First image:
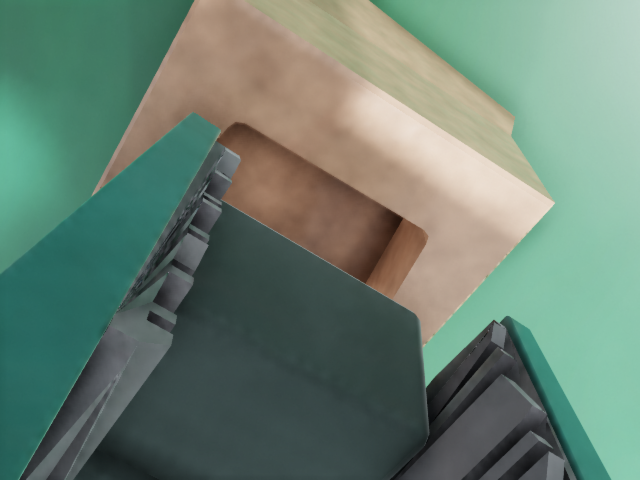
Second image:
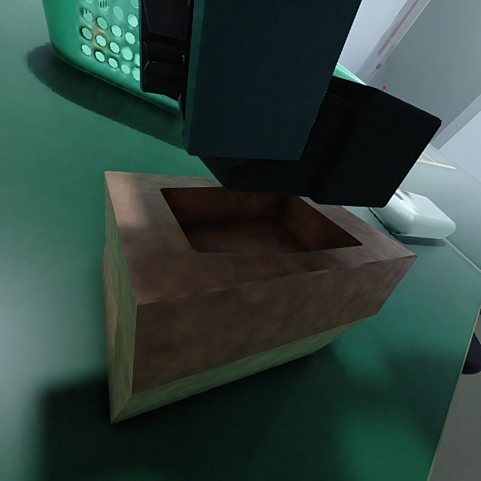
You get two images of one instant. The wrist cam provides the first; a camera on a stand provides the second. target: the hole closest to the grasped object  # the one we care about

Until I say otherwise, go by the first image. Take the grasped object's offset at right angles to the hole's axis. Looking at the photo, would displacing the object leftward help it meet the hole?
No
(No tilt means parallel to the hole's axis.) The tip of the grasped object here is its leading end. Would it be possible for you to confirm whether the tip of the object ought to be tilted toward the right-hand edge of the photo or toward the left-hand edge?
It ought to be tilted toward the left-hand edge.
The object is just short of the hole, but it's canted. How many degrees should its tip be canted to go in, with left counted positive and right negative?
+4°
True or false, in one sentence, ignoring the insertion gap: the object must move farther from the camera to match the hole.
False, it must not move farther from the camera.
